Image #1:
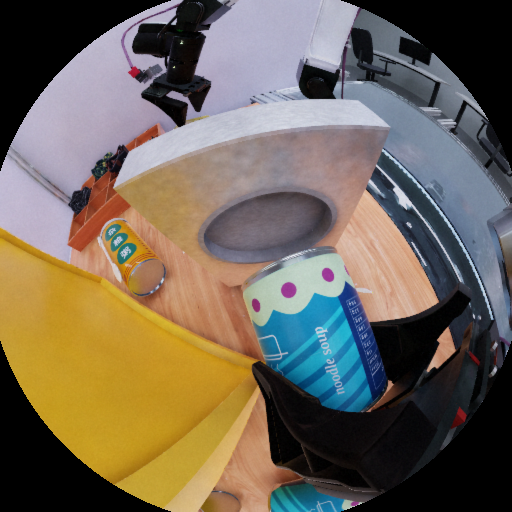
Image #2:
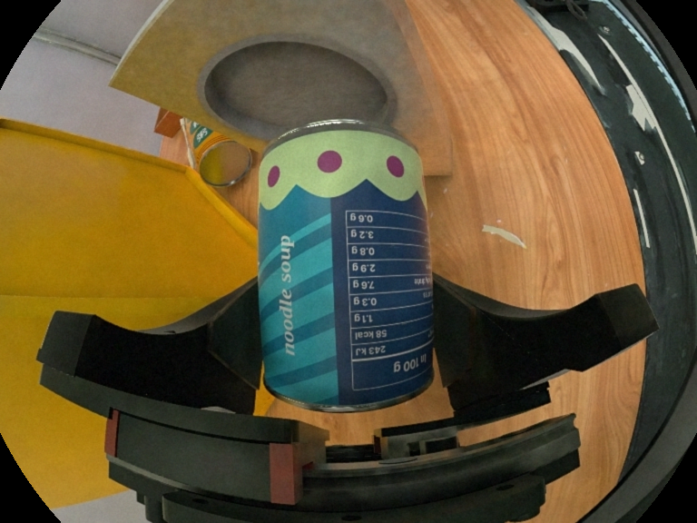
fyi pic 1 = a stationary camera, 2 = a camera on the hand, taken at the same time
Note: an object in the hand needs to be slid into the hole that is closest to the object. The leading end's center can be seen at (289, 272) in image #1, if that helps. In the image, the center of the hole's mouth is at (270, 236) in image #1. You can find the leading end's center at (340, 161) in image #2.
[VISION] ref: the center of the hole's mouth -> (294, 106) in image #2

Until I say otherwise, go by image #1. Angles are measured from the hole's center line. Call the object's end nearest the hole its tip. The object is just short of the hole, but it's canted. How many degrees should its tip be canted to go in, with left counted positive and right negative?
-8°

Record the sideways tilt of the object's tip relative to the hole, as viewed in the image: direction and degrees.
Left, 8°

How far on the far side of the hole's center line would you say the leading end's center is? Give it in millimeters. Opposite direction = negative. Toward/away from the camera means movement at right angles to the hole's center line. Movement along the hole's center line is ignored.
+33.1

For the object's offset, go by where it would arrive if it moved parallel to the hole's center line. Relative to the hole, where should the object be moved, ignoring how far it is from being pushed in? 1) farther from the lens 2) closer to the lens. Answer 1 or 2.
2

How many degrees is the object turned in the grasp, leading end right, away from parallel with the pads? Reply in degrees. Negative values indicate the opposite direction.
+1
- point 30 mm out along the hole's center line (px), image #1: (279, 277)
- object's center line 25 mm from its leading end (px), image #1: (301, 300)
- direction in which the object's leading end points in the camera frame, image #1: [-0.31, -0.87, 0.38]
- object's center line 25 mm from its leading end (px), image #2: (341, 205)
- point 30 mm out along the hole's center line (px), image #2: (283, 161)
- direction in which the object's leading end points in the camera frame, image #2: [-0.04, -1.00, 0.07]
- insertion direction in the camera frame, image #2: [0.09, -1.00, 0.02]
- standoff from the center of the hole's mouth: 18.8 mm
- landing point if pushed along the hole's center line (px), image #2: (343, 131)
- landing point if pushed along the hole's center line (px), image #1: (284, 251)
